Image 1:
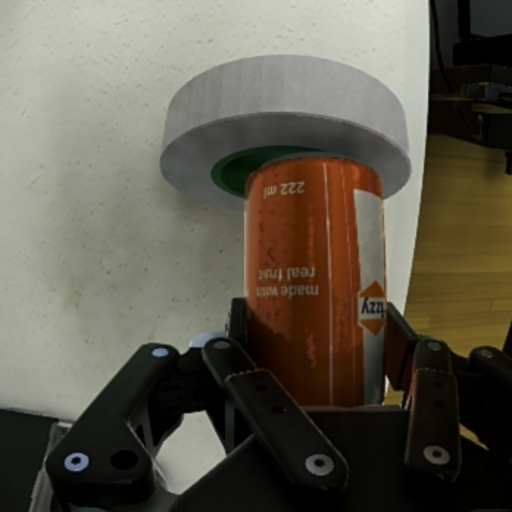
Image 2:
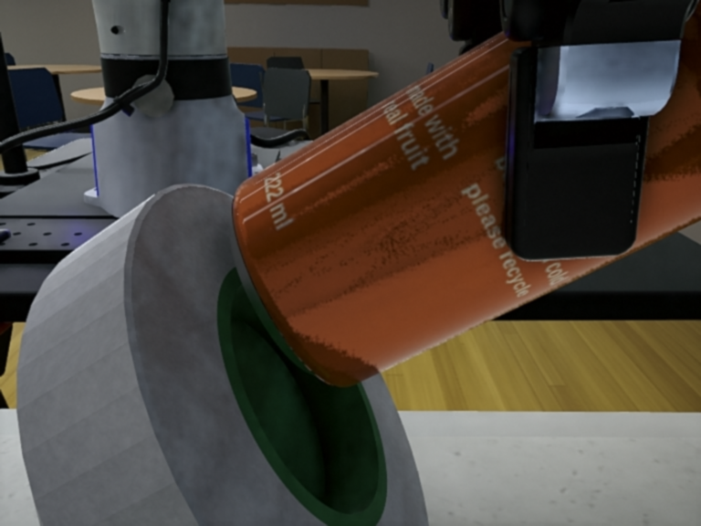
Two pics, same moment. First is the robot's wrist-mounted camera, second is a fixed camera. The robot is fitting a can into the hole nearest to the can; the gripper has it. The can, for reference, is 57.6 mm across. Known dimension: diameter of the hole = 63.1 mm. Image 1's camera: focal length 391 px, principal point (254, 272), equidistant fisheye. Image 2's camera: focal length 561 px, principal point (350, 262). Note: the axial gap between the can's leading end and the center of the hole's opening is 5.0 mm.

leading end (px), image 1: (312, 171)
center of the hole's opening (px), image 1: (285, 179)
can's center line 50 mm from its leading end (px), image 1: (315, 289)
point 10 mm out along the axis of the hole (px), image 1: (285, 199)
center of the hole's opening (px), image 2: (312, 386)
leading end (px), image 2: (282, 292)
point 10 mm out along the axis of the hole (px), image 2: (345, 368)
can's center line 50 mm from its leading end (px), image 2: (459, 198)
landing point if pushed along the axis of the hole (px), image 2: (266, 301)
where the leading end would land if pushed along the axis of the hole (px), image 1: (312, 161)
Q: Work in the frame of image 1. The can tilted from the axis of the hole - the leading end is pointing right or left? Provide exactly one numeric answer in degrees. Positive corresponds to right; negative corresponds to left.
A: -2
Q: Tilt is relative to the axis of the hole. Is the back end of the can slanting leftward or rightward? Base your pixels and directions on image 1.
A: It slants rightward.
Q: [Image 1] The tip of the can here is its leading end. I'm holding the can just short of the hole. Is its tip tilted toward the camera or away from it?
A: Toward the camera.
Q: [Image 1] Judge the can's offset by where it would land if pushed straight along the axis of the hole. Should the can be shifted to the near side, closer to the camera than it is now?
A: No
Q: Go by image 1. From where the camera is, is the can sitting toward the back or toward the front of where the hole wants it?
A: front
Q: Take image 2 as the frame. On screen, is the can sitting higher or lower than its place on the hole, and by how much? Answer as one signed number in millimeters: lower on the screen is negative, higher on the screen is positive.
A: +24.6 mm
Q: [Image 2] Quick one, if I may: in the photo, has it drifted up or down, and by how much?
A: Up, 24.6 mm
